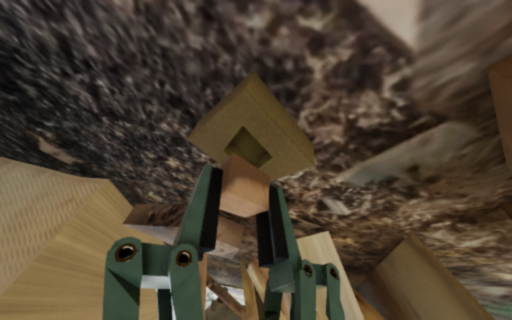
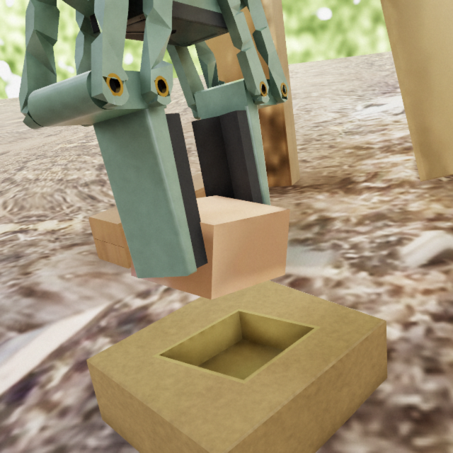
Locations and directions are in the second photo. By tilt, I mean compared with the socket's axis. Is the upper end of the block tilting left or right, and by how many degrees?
Right, 10 degrees
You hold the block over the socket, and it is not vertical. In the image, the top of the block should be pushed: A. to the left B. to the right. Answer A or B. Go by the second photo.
A
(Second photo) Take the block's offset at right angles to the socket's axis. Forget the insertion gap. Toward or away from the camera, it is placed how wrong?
Too far away from the camera
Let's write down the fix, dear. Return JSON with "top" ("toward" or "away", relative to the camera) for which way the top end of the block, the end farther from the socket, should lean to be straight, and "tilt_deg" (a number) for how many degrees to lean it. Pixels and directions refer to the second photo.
{"top": "toward", "tilt_deg": 4}
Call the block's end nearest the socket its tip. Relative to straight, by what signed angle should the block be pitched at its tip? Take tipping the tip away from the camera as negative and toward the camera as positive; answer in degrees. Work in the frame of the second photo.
-4°
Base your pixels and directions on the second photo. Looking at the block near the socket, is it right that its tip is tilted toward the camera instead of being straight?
Yes
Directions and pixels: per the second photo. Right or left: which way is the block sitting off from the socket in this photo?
left
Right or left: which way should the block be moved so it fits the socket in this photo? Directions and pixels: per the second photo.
right
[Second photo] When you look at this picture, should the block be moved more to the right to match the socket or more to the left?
right
